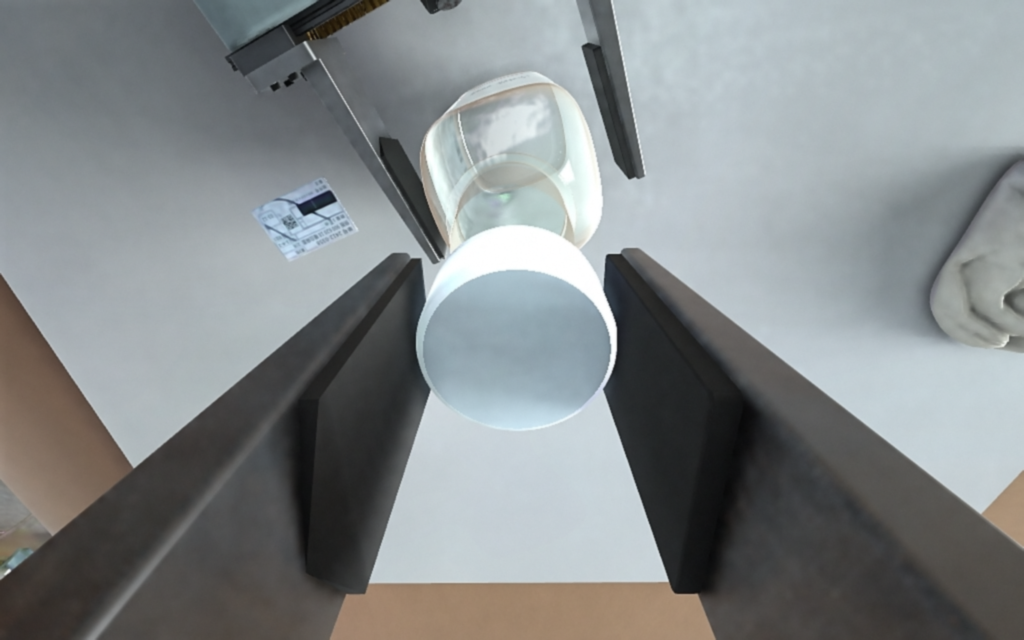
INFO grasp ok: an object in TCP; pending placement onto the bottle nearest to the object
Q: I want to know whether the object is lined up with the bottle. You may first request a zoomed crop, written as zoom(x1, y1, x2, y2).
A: zoom(380, 100, 730, 450)
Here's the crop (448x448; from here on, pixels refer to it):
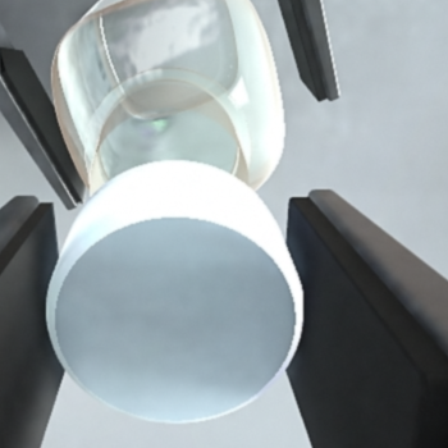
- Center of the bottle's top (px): (169, 188)
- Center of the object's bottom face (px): (174, 265)
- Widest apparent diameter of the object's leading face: 215 px
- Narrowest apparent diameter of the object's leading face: 192 px
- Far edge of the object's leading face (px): (177, 352)
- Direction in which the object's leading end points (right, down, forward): [0.01, -0.47, 0.88]
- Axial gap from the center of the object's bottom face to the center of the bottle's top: 23.1 mm
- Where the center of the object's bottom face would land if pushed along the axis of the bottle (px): (172, 209)
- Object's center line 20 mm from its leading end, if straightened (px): (177, 335)
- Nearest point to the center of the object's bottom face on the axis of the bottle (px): (170, 241)
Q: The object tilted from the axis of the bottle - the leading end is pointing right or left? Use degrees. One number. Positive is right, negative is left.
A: +1
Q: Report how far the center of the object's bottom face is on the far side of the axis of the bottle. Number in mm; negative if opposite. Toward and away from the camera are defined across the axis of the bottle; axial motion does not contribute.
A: +4.7
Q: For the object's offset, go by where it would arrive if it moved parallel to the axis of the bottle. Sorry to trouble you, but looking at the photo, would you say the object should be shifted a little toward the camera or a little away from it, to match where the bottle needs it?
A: toward
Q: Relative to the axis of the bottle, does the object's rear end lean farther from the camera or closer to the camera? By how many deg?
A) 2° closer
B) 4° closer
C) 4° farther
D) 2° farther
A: B
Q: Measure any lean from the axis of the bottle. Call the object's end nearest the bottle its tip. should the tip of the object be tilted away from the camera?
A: no
